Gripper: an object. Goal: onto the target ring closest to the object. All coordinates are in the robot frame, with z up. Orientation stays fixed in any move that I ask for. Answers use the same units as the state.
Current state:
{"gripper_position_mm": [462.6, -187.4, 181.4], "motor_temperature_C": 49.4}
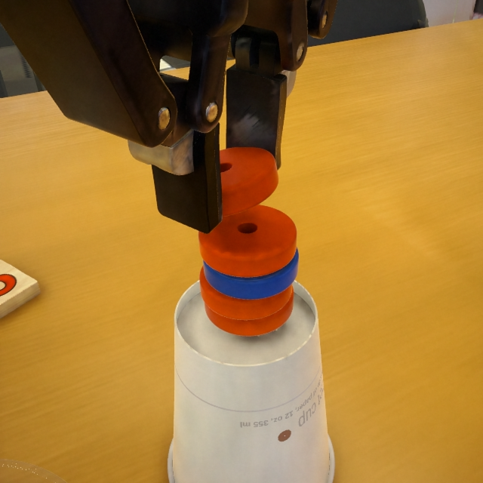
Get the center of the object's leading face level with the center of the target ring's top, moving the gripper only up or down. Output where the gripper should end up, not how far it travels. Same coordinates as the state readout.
[462.6, -187.4, 166.0]
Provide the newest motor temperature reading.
49.4 C
